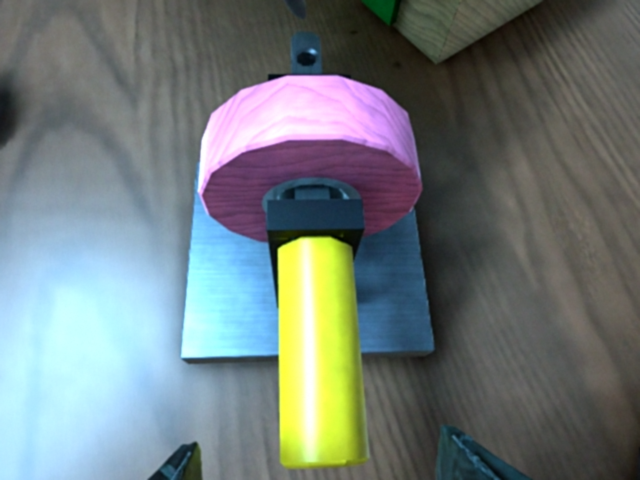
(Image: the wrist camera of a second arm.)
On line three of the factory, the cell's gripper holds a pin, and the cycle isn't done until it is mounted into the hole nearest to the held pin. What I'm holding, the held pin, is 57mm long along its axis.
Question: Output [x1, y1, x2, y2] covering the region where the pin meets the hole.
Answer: [230, 0, 330, 100]
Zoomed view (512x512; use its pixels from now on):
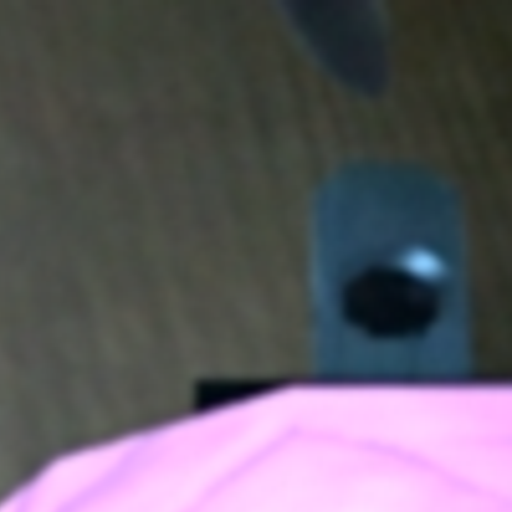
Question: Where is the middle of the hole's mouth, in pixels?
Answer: [391, 292]
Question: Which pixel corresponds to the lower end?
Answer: [374, 82]
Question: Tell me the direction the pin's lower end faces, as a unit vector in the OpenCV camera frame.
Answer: [0.25, 0.00, 0.97]
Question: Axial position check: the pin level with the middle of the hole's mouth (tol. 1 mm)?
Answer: No
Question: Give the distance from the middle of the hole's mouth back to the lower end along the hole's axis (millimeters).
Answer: 13.9
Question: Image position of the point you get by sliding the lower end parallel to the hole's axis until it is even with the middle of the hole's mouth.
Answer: [371, 250]
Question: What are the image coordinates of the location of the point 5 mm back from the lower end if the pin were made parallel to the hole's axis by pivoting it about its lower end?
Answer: [376, 15]
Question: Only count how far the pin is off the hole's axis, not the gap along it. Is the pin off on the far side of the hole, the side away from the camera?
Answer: Yes
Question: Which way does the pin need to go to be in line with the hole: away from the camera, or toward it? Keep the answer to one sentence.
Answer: It needs to go toward the camera.
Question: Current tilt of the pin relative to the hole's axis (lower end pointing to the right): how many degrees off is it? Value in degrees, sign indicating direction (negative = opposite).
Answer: 16.8
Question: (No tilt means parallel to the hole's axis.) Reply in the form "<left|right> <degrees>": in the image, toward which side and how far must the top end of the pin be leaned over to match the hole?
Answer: right 16.8
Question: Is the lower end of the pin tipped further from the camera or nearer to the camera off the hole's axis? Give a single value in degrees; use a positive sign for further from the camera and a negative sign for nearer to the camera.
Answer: 24.4
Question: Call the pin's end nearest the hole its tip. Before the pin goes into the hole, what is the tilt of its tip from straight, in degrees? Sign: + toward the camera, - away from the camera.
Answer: -24.4°
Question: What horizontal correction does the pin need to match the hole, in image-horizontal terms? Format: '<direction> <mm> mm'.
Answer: right 1.5 mm
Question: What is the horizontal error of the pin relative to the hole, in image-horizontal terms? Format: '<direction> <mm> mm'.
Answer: left 1.5 mm
